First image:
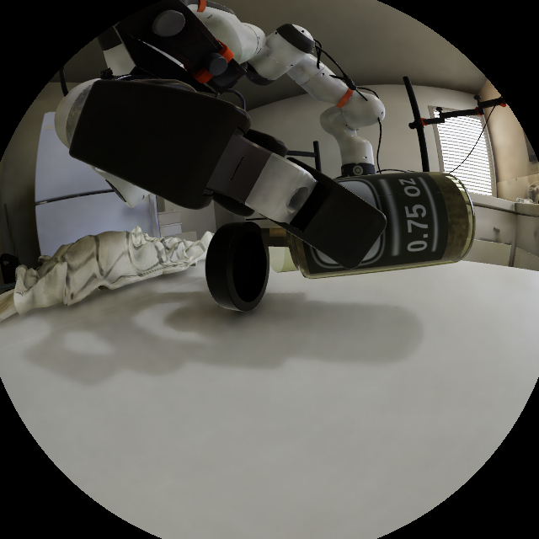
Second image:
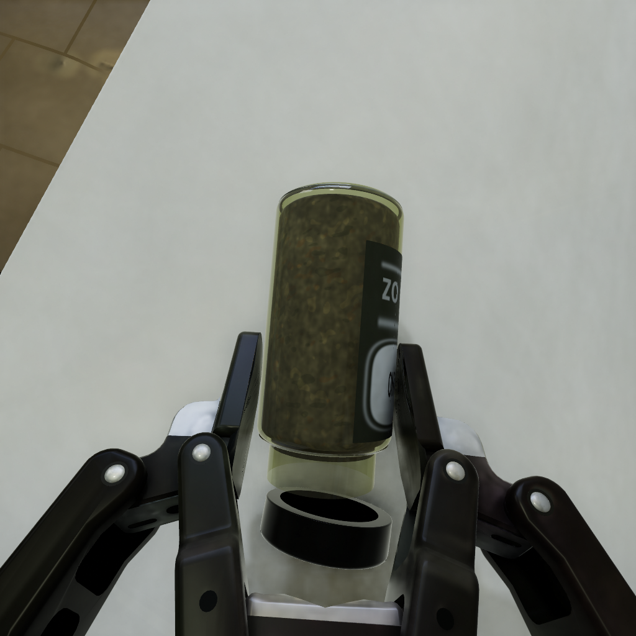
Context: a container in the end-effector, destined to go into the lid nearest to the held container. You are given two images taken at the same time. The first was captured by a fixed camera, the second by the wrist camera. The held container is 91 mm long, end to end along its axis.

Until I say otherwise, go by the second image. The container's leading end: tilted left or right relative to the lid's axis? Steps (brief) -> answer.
Leading end at [320, 478]
50 mm back along its center line: [331, 324]
If it were straight, that would be at [345, 329]
The difference has a component of 13.6 px left
At about 2.91 px/mm, that's 13.6 / 2.91 = 4.7 mm
Its tail end leans asin(4.7 / 50) = 5° that way, so its leading end points right
Final answer: Right

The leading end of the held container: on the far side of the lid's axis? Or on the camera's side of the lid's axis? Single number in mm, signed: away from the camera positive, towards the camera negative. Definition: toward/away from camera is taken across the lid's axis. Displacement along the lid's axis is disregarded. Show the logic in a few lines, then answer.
The second image: leading end at [320, 478], lid at [328, 504]
The first image: leading end at [274, 236], lid at [252, 266]
Let g be the gap along the axis, d the offset away from the second image's camera, and s the offset to the right in the second image
s ≈ -4.3 mm
In the second image it looks 7.0 mm out along the axis: 0.98 g + 0.22 d = 7.0
In the first image it looks -15.0 mm across the axis (down is positive): 0.98 d + 0.22 s = -15.0
Solving: g = 10.4 mm, d = -14.3 mm
Final answer: -14.3

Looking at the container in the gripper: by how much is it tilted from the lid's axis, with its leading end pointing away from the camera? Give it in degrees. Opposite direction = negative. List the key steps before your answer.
If it were straight, the container would be seen about 80° from end-on
It's seen about 72° from end-on
Its tail end leans 80 - 72 = 8° towards the camera, so its leading end points away from the camera
Final answer: 8
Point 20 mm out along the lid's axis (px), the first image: [291, 268]
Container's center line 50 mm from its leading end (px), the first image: [379, 222]
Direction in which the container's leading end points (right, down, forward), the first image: [-0.94, 0.10, 0.33]
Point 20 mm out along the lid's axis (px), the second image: [338, 446]
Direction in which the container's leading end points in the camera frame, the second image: [-0.08, 0.99, -0.09]
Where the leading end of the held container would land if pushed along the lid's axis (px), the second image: [314, 512]
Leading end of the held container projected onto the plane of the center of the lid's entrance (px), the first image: [255, 237]

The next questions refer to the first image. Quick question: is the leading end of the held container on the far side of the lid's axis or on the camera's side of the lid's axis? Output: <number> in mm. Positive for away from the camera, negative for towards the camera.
2.3

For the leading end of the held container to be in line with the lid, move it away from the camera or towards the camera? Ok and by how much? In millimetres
Towards, 2.3 mm
